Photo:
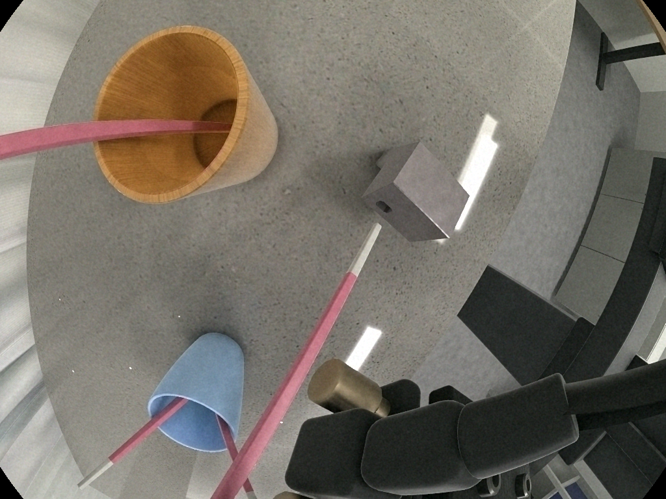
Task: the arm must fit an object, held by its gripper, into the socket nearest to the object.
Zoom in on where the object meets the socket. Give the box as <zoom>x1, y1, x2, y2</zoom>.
<zoom>310, 170, 410, 270</zoom>
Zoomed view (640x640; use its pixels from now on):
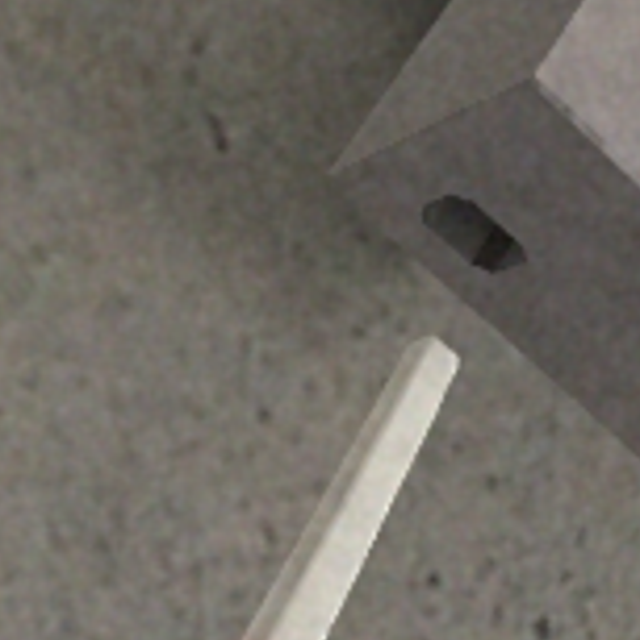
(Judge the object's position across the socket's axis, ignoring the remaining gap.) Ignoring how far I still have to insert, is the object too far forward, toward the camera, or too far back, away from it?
It's too far forward.
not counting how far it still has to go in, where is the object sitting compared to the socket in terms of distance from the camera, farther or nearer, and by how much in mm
nearer, 3.8 mm
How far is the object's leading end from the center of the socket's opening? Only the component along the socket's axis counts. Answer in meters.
0.0147 m
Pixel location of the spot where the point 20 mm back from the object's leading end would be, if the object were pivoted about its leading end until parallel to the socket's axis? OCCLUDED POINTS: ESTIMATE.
(330, 511)
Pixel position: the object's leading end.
(436, 349)
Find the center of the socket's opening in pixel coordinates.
(472, 234)
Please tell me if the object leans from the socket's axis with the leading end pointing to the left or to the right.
Left
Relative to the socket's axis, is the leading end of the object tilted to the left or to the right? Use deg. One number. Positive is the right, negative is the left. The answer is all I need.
-4
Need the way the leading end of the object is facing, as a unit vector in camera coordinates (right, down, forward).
[0.45, -0.75, 0.48]
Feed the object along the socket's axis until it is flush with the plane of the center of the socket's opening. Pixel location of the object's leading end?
(508, 238)
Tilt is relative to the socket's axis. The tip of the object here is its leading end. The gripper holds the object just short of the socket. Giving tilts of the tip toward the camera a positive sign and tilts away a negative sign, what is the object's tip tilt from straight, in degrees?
-16°
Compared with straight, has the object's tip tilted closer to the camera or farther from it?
Farther from the camera.
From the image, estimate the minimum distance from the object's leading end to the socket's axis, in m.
0.0051
